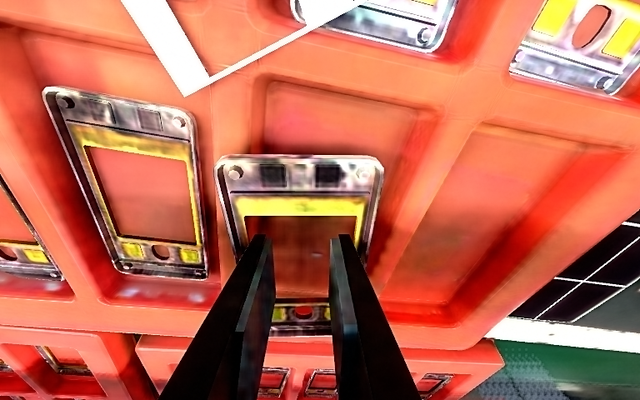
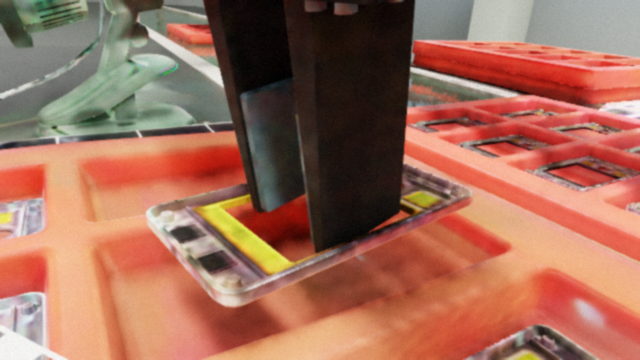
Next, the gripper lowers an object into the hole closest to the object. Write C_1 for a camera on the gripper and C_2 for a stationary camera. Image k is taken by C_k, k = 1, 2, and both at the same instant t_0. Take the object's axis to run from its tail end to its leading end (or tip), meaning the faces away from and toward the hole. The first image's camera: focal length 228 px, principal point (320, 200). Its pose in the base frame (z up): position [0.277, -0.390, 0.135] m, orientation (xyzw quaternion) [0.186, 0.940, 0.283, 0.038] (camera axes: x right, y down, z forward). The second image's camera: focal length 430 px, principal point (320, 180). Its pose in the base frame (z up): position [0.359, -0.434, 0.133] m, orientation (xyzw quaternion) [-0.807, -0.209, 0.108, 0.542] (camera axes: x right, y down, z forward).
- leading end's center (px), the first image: (302, 264)
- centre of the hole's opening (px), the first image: (317, 239)
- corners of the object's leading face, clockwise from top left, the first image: (214, 151), (383, 153), (351, 326), (256, 328)
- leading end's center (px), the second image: (324, 213)
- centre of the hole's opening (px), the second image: (309, 245)
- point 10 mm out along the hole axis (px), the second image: (311, 218)
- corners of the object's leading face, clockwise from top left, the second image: (142, 223), (373, 161), (477, 204), (225, 317)
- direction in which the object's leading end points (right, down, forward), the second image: [-0.06, 0.92, 0.39]
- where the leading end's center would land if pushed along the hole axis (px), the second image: (321, 253)
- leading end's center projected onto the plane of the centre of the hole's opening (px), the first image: (303, 239)

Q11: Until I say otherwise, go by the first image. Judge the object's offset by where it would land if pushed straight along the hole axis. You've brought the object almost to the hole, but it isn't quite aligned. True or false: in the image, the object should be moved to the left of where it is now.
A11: False

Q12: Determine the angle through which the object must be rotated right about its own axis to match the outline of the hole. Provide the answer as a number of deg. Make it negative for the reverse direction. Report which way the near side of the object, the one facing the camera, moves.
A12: 9

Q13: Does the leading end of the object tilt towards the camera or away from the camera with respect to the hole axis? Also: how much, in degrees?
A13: 0 degrees

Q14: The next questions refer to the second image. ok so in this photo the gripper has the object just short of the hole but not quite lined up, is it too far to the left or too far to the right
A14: too far to the right

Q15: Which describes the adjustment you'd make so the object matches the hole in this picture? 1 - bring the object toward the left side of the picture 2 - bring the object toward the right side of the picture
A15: 1
